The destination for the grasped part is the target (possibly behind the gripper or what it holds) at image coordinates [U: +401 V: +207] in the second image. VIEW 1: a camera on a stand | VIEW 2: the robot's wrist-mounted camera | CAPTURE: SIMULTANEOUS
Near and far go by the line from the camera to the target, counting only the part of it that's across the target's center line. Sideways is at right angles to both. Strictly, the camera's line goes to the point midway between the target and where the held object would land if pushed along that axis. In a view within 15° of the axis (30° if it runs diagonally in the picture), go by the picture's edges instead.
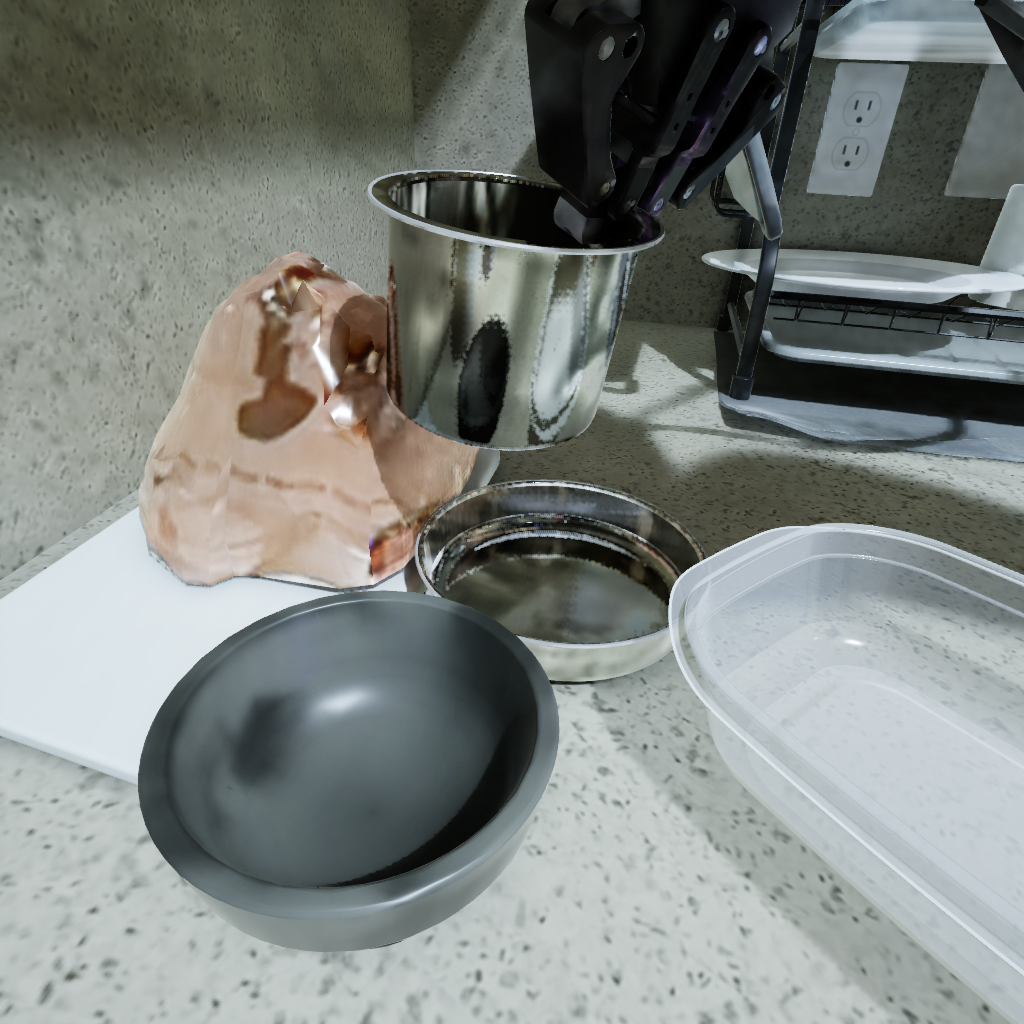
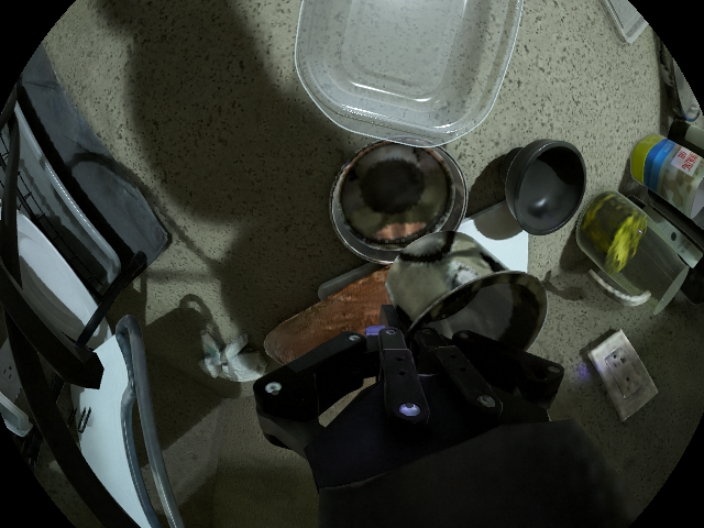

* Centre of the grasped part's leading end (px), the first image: (492, 397)
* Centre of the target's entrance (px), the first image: (562, 547)
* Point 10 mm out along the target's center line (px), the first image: (563, 528)
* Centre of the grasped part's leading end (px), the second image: (437, 279)
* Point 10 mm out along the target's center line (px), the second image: (404, 212)
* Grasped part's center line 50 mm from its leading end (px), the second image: (462, 320)
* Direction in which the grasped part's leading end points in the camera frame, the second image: [-0.07, -0.48, 0.88]
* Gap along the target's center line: 6.9 cm
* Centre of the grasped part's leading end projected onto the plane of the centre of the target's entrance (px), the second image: (416, 234)
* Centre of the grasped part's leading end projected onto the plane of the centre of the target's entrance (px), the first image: (488, 537)
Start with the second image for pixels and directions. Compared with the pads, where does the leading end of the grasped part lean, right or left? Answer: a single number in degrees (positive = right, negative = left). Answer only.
-3
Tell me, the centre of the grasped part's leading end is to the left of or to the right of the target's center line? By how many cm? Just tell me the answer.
Right, 0.1 cm
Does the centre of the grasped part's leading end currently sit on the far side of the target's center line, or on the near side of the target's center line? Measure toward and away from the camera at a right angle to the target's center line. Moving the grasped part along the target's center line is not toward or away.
Far side
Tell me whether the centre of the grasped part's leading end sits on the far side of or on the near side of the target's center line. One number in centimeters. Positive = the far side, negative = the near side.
+3.5
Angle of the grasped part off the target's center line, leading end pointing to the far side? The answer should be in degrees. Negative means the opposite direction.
+7
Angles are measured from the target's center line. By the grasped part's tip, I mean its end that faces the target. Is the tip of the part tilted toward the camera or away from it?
away
